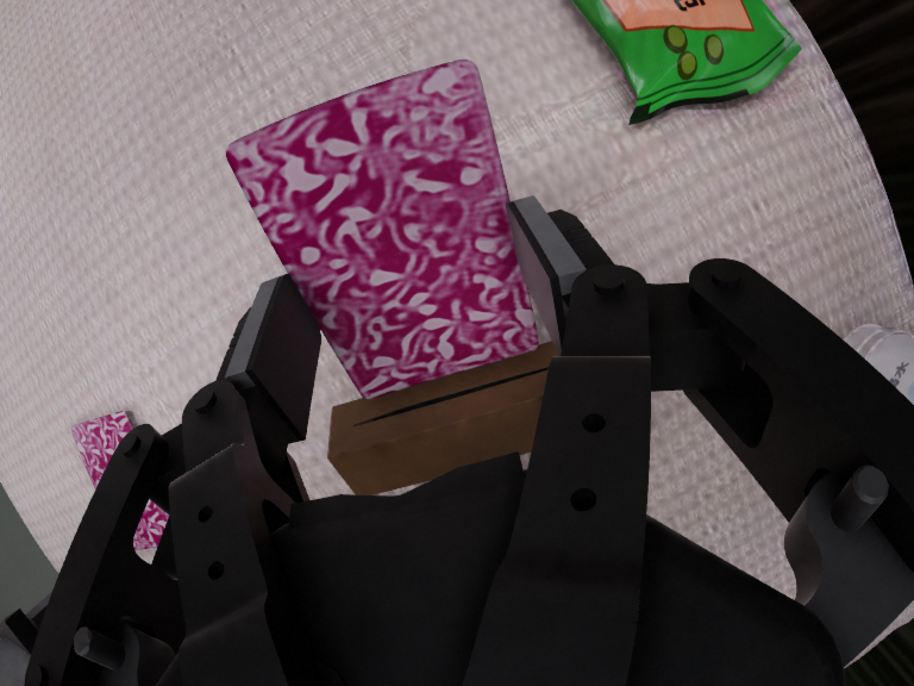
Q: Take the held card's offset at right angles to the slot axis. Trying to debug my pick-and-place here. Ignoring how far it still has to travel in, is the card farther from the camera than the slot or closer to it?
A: Farther
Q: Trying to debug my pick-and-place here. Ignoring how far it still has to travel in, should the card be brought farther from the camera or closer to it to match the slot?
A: Closer
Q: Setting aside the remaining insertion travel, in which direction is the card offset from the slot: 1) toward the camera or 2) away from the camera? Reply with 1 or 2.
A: 2
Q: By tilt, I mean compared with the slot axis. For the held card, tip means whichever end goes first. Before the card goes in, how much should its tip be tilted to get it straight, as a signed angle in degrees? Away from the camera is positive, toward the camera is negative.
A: -6°
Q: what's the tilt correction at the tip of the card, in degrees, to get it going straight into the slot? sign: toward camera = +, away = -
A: +6°
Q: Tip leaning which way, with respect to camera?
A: Away from the camera.
